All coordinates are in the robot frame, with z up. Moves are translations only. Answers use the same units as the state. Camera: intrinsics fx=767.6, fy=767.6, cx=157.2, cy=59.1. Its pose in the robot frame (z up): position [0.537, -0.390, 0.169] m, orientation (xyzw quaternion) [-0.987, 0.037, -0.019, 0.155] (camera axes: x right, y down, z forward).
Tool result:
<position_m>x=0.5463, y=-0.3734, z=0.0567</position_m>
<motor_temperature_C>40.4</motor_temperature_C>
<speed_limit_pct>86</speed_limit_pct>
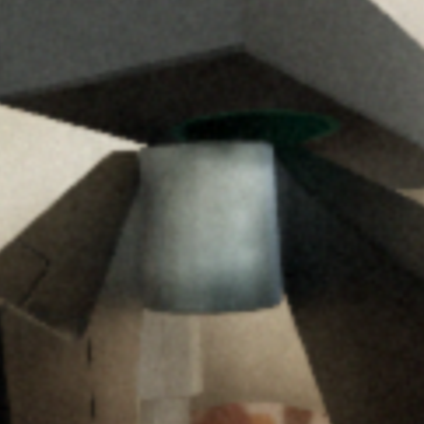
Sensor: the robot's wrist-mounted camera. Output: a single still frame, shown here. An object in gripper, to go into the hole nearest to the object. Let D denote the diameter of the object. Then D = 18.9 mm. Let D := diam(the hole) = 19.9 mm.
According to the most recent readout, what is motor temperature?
40.4 C
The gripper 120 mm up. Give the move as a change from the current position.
x=0.0000, y=0.0000, z=0.1200
